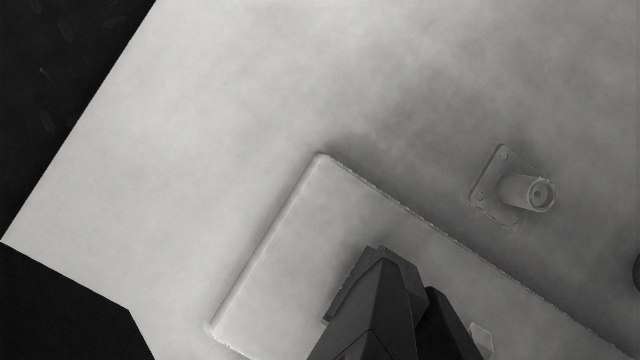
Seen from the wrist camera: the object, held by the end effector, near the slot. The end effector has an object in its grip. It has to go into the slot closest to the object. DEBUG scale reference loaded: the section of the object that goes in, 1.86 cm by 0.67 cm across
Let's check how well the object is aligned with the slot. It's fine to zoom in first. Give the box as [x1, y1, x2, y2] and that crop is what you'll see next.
[310, 190, 480, 360]
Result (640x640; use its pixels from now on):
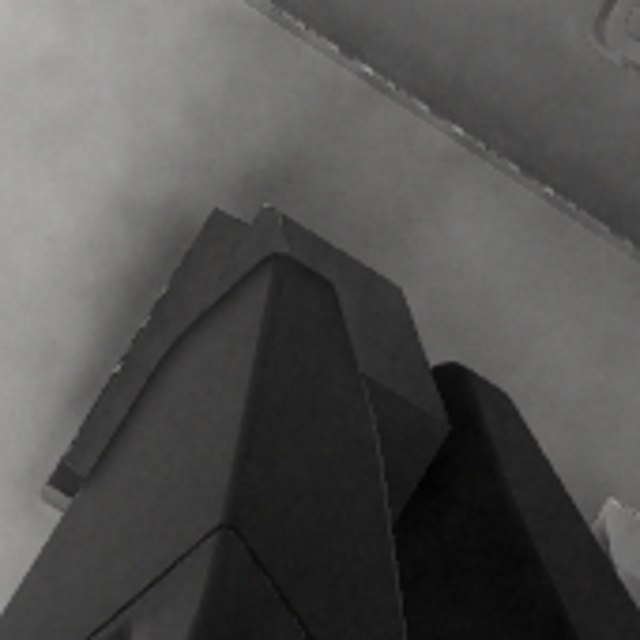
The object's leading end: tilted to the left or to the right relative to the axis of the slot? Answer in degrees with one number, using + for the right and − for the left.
0
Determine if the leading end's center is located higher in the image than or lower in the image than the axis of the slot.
higher
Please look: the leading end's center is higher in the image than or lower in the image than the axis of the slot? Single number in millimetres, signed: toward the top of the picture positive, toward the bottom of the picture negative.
3
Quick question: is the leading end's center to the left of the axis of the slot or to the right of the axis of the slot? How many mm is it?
0 mm
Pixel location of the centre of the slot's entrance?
(166, 392)
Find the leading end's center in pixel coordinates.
(180, 358)
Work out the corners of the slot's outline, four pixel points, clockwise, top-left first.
(198, 234), (289, 292), (133, 550), (39, 495)
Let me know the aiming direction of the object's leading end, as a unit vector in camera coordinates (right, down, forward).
[-0.30, -0.10, 0.95]
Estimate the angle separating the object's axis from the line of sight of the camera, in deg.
25
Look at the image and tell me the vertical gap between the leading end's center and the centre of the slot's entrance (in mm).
3
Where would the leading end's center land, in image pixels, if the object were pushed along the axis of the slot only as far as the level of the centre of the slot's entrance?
(166, 349)
